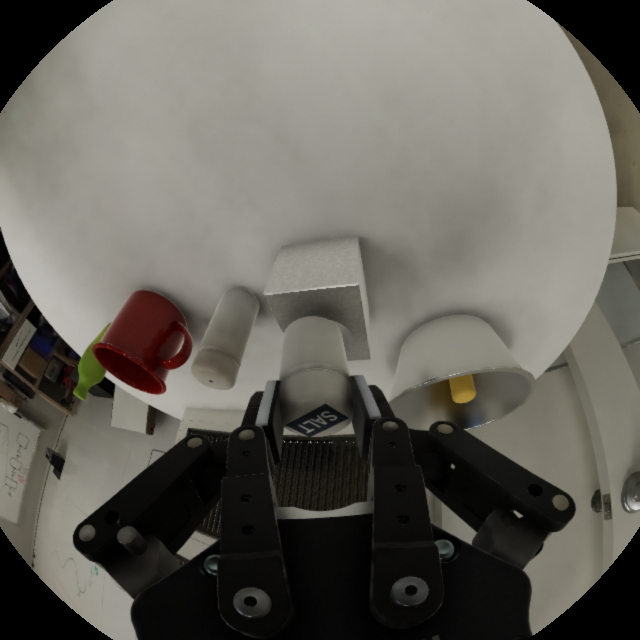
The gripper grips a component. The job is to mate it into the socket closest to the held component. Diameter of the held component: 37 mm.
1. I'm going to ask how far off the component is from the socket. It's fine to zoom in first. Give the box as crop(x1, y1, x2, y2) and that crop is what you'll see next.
crop(170, 230, 440, 500)
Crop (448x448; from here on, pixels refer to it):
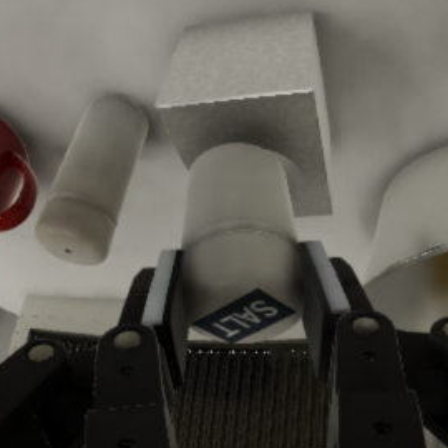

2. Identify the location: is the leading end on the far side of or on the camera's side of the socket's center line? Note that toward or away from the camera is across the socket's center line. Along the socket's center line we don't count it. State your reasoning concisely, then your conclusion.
Leading end at (236, 180), socket at (255, 178)
Gap along the axis ≈ 13.3 mm
Pushed straight in, it lands at (240, 153)
Its miss has a component of 22.7 px towards the camera
Scale that way ≈ 1.55 px/mm
Offset = 22.7 / 1.55 = 14.6 mm
=> Camera's side

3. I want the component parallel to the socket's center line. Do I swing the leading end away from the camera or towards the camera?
Towards

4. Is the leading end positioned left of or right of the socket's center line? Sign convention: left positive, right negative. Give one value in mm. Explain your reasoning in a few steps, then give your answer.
Leading end at (236, 180), socket at (255, 178)
Gap along the axis ≈ 13.3 mm
Pushed straight in, it lands at (240, 153)
Its miss has a component of 18.3 px left
Scale that way ≈ 2.46 px/mm
Offset = 18.3 / 2.46 = 7.4 mm
=> 7.4

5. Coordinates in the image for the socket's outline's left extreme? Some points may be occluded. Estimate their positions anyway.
(209, 172)

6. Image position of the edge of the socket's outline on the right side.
(300, 184)

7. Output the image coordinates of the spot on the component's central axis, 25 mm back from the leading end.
(238, 228)

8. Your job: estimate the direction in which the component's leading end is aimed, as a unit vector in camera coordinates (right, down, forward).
[-0.05, -0.58, 0.81]

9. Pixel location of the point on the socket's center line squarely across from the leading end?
(252, 204)
